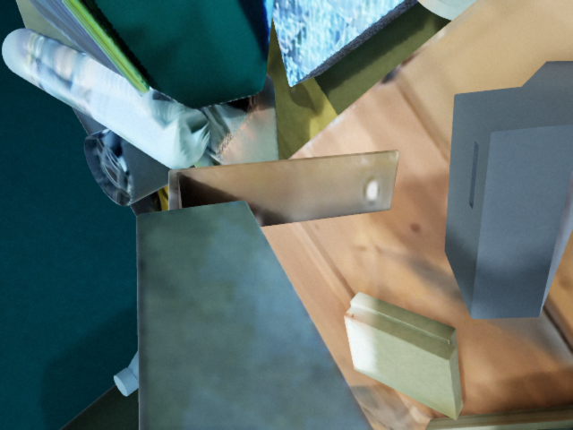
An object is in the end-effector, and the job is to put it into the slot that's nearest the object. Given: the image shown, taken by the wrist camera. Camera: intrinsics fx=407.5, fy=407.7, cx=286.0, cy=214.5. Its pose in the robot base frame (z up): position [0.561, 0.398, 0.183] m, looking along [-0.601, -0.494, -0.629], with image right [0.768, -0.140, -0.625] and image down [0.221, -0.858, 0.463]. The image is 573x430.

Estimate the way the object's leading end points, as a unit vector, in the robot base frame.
[0.59, -0.16, -0.79]

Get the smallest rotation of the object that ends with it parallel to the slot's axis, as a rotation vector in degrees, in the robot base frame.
[5, -20, 8]

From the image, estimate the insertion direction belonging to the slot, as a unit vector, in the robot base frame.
[0.83, 0.00, -0.55]

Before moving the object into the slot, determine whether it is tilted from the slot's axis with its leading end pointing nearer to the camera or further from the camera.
further

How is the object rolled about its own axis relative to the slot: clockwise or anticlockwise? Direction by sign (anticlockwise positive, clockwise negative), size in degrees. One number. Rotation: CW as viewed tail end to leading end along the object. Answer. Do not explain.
0

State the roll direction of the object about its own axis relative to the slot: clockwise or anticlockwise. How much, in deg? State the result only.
0 degrees
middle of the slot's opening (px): (473, 176)
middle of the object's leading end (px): (394, 180)
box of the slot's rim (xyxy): [468, 140, 479, 209]
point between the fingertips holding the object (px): (202, 292)
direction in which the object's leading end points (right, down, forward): [0.97, -0.10, 0.22]
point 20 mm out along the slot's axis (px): (402, 181)
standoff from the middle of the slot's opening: 22 mm
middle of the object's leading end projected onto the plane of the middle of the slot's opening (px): (474, 174)
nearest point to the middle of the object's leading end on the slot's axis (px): (394, 182)
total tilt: 22 degrees
